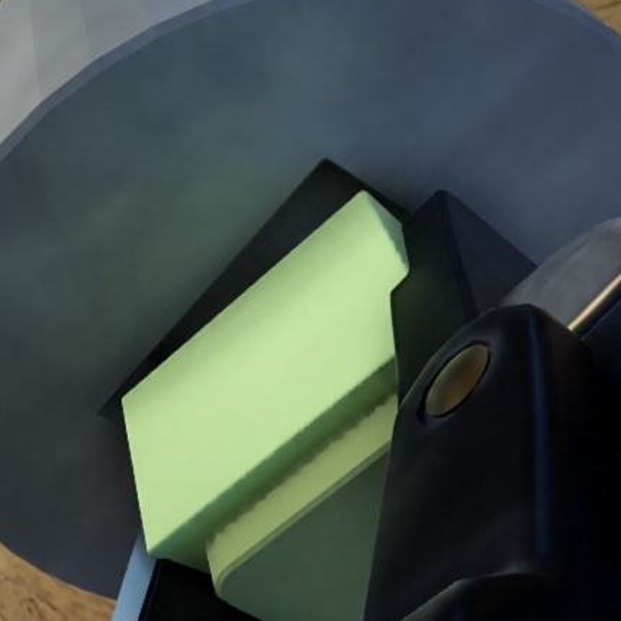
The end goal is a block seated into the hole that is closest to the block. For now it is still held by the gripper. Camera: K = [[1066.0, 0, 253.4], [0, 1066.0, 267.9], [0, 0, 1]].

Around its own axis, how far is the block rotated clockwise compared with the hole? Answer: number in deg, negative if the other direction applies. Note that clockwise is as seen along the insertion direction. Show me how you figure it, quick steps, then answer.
Across its leading end, its midline runs from (227, 464) to (459, 276)
Matched to the hole, that would run from (241, 471) to (445, 265)
So it's rolled about 8° clockwise
So: 8
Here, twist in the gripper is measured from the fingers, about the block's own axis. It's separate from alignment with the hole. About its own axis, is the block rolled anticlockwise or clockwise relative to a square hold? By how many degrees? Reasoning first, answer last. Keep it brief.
Across its leading end, its midline runs from (227, 464) to (459, 276)
Square in the fingers, that would run from (241, 471) to (446, 265)
So it's rolled about 8° clockwise
So: Clockwise, 8 deg
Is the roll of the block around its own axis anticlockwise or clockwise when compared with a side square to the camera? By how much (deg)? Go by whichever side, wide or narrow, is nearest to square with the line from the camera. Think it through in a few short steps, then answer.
Across its leading end, its midline runs from (227, 464) to (459, 276)
Square to the camera, that would run from (195, 432) to (483, 314)
So it's rolled about 23° anticlockwise
So: Anticlockwise, 23 deg
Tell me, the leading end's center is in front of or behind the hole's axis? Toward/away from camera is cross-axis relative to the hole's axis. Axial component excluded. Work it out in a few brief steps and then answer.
Leading end at (338, 374), hole at (334, 362)
Gap along the axis ≈ 5.0 mm
Pushed straight in, it lands at (325, 342)
Its miss has a component of 21.7 px toward the viewer
Scale that way ≈ 6.76 px/mm
Offset = 21.7 / 6.76 = 3.2 mm
So: In front
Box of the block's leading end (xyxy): [119, 187, 540, 520]
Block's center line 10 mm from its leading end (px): (367, 443)
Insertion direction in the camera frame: [-0.21, -0.58, 0.78]
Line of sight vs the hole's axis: 45 deg
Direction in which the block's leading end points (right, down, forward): [-0.21, -0.58, 0.79]
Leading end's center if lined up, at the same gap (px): (348, 393)
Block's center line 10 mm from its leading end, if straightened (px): (367, 443)
